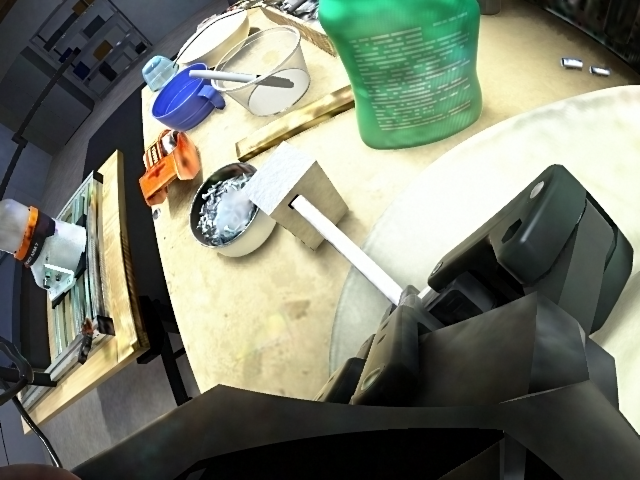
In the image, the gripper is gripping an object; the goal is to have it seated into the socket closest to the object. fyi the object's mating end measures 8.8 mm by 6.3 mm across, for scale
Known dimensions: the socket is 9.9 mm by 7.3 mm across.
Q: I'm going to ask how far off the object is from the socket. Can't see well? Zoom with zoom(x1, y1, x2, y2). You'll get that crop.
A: zoom(260, 150, 360, 250)
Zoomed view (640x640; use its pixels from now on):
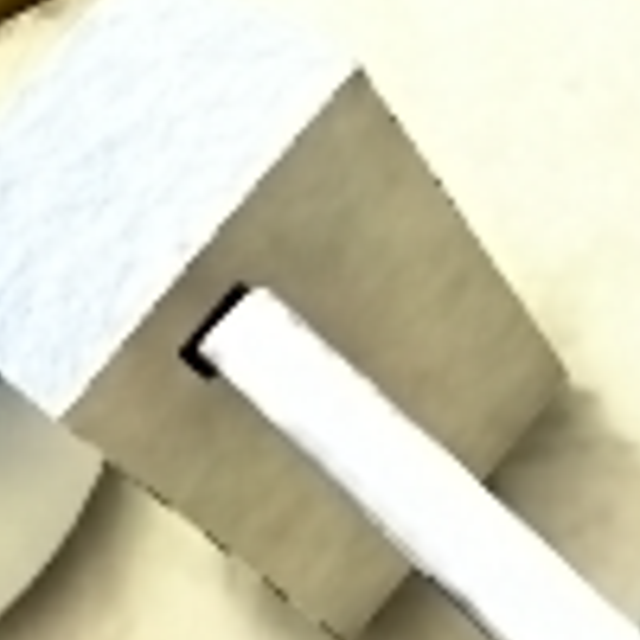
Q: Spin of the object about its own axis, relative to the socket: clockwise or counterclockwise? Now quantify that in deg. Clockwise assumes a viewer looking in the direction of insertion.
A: Can't tell exactly from this view: probably between 8° clockwise and 21° counterclockwise. I'd look again from closer, or from another side.
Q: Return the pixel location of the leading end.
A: [239, 327]
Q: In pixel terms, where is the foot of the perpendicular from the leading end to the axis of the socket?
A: [269, 365]
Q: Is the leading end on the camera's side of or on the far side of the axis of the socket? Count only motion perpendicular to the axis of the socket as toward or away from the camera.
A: Camera's side
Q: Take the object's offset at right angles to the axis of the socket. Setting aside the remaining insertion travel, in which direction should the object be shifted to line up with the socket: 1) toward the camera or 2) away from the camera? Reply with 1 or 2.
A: 2
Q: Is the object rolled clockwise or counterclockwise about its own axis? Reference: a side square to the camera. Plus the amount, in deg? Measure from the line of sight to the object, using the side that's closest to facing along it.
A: Can't tell exactly from this view: somewhere between 7° clockwise and 22° counterclockwise. I'd look again from closer, or from another side.
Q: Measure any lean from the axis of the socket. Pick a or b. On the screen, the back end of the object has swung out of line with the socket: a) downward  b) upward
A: a
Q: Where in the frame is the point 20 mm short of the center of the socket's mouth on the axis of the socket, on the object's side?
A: [356, 430]
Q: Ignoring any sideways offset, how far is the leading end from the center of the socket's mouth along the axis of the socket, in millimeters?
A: 7.1 mm
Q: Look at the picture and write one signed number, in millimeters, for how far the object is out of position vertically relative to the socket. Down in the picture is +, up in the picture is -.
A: -1.2 mm
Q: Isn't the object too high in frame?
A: Yes
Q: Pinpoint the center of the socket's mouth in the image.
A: [223, 331]
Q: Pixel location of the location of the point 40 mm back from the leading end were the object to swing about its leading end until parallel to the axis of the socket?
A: [541, 551]
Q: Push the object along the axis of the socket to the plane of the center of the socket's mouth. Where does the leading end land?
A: [192, 293]
